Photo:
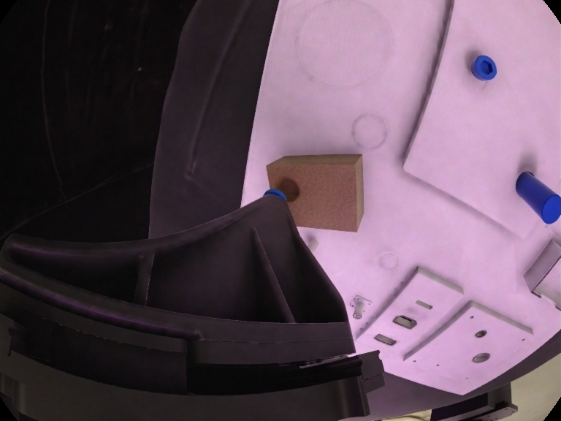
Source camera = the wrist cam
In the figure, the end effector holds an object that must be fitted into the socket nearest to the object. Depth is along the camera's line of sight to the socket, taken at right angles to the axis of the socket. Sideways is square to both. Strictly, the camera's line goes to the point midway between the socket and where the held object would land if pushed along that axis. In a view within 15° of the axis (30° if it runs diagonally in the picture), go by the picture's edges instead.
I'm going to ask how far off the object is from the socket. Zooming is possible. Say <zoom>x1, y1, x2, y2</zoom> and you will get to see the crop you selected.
<zoom>250, 150, 350, 250</zoom>
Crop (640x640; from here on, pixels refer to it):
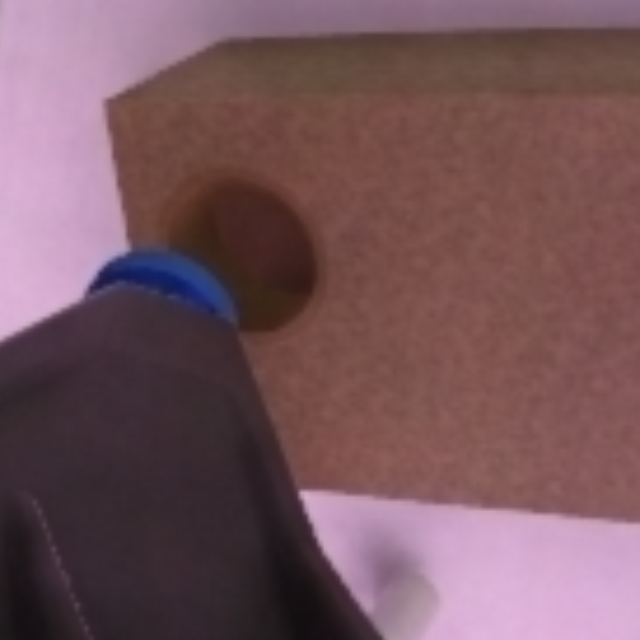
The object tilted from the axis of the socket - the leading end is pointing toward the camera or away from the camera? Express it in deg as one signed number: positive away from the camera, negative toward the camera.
+3
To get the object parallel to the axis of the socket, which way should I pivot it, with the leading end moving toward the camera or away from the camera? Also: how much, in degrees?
Toward, 3 degrees
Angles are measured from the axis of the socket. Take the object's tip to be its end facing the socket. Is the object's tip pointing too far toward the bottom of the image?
No
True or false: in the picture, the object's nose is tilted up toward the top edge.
True
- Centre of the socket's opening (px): [240, 257]
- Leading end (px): [162, 315]
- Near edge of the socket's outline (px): [295, 212]
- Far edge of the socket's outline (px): [188, 299]
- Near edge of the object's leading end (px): [214, 272]
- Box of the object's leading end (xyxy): [88, 247, 238, 380]
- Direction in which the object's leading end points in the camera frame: [0.27, -0.56, 0.79]
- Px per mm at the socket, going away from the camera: 8.2
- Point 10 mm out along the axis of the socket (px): [195, 293]
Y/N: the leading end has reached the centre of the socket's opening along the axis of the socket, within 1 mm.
No
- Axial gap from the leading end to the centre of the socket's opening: 15 mm
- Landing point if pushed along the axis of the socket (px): [235, 256]
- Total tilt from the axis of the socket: 13 degrees
